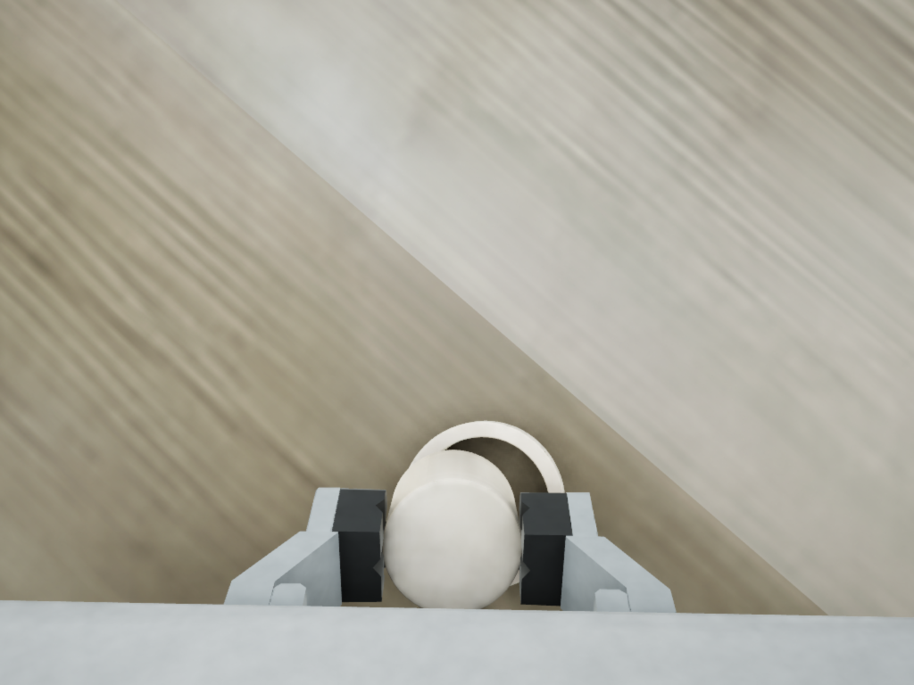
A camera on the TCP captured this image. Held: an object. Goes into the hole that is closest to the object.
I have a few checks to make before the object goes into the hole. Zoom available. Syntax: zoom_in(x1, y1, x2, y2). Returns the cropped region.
zoom_in(310, 370, 590, 650)
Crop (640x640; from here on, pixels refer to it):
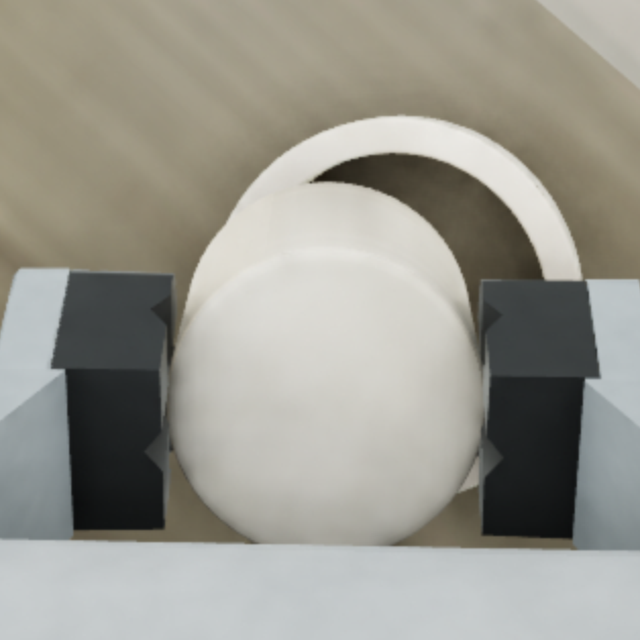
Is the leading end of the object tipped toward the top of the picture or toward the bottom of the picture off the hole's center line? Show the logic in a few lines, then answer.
Leading end at (328, 319)
20 mm back along its center line: (326, 377)
If it were straight, that would be at (307, 341)
The difference has a component of 36.0 px toward the bottom of the picture
At about 10.71 px/mm, that's 36.0 / 10.71 = 3.4 mm
Its tail end leans asin(3.4 / 20) = 10° that way, so its leading end points toward the top of the picture
So: up
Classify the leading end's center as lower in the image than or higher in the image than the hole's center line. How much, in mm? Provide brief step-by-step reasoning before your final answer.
Leading end at (328, 319), hole at (393, 309)
Gap along the axis ≈ 7.2 mm
Pushed straight in, it lands at (334, 312)
Its miss has a component of 3.4 px toward the bottom of the picture
Scale that way ≈ 9.51 px/mm
Offset = 3.4 / 9.51 = 0.4 mm
So: 0.4 mm lower
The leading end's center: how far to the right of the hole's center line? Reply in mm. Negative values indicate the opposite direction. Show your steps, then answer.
Leading end at (328, 319), hole at (393, 309)
Gap along the axis ≈ 7.2 mm
Pushed straight in, it lands at (334, 312)
Its miss has a component of 58.2 px left
Scale that way ≈ 9.41 px/mm
Offset = 58.2 / 9.41 = 6.2 mm
So: -6.2
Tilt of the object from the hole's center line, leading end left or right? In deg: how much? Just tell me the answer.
5 degrees left
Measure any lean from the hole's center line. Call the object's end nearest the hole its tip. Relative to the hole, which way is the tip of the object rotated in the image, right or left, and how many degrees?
Left, 5 degrees
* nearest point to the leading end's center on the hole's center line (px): (388, 316)
